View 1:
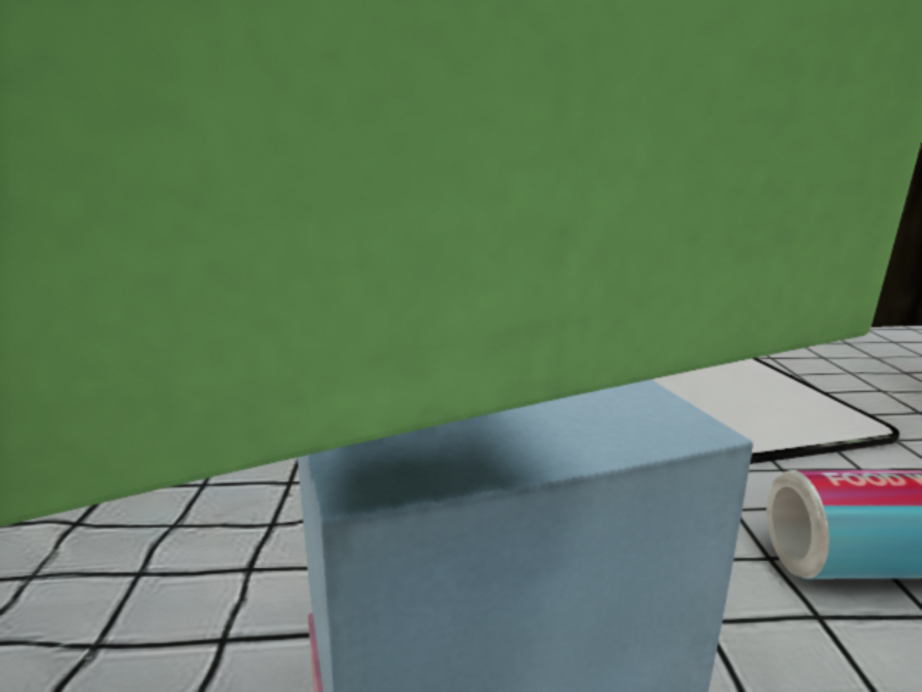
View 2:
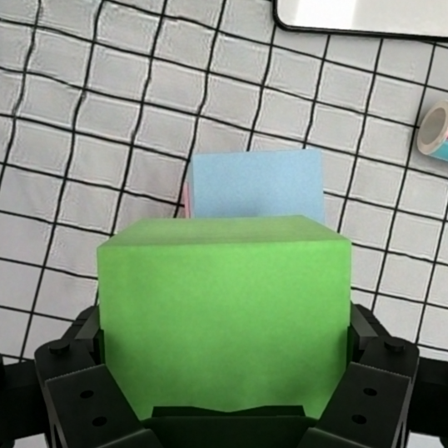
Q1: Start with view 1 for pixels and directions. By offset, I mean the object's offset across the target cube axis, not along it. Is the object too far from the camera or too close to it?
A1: Too close to the camera, by 38.8 mm.
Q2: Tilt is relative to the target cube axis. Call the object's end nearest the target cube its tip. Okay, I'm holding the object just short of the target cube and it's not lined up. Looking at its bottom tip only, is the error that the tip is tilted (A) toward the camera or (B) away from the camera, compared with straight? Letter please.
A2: B
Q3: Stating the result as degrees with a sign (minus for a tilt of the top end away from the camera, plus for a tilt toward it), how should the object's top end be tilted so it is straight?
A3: -8.0°
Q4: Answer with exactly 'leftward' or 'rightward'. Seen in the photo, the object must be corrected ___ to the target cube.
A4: rightward
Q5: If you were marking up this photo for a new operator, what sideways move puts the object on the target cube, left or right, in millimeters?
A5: Right, 15.4 mm
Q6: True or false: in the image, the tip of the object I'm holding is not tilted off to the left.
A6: True
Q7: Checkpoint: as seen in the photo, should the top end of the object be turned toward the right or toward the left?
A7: right
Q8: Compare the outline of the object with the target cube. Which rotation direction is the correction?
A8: Counterclockwise
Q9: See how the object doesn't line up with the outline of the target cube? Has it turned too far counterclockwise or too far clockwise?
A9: clockwise
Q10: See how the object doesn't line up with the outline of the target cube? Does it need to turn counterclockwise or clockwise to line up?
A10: counterclockwise
